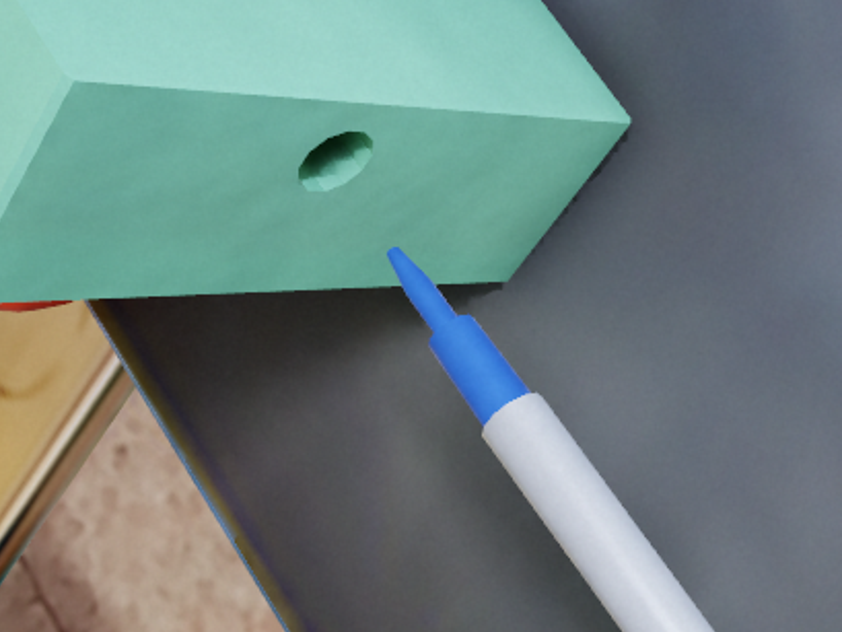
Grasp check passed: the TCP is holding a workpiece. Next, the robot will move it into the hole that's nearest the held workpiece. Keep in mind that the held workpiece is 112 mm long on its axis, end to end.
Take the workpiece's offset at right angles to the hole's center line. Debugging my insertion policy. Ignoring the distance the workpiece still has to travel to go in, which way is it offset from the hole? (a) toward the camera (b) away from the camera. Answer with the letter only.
a
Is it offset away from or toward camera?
Toward
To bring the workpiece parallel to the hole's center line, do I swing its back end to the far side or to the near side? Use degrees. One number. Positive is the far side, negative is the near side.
-1.1
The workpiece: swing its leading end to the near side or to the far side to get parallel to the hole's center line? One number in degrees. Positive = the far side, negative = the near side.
1.1
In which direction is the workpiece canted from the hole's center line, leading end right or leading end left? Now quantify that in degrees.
left, 1.4°
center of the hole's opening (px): (335, 161)
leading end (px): (392, 251)
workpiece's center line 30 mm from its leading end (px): (596, 532)
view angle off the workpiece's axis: 62.3°
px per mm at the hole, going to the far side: 6.5
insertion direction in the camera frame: [-0.56, -0.78, 0.27]
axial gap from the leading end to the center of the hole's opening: 11 mm
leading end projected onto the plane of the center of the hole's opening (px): (328, 157)
